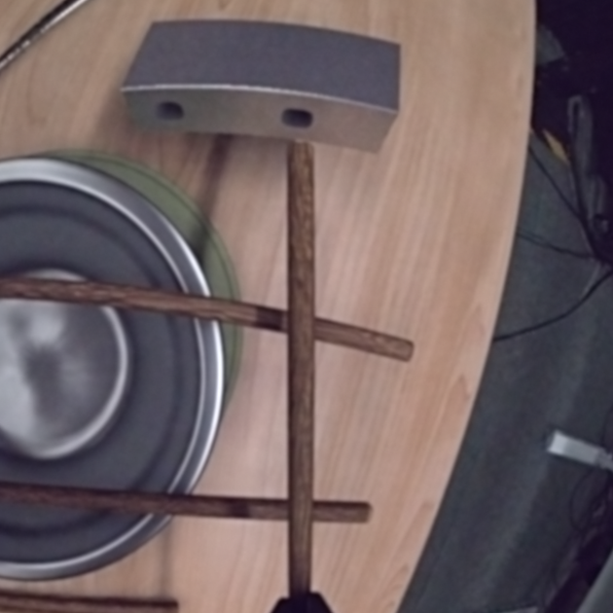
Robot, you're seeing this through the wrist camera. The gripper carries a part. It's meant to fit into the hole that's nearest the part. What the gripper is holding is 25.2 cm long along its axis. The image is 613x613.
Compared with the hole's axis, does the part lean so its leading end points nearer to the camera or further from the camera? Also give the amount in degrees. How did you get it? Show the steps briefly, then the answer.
Leading end at x=300, y=148
50 mm back along its center line: x=300, y=310
If it were straight, that would be at x=276, y=309
The difference has a component of 1.1 px nearer to the camera
At about 0.93 px/mm, that's 1.1 / 0.93 = 1.2 mm
Its rear end leans asin(1.2 / 50) = 1° that way, so its leading end points further from the camera
Final answer: further, 1 degree

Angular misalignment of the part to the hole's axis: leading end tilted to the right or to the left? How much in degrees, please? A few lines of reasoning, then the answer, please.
Leading end at x=300, y=148
50 mm back along its center line: x=300, y=310
If it were straight, that would be at x=276, y=309
The difference has a component of 24.3 px to the right
At about 4.03 px/mm, that's 24.3 / 4.03 = 6.0 mm
Its rear end leans asin(6.0 / 50) = 7° that way, so its leading end points to the left
Final answer: left, 7 degrees

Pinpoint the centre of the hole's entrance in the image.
x=297, y=118

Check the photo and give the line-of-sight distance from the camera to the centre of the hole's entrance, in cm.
13.4 cm

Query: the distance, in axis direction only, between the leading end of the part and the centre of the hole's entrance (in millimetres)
11.8 mm

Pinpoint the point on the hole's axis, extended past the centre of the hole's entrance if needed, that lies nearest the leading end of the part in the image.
x=291, y=147

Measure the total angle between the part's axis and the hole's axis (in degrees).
7 degrees
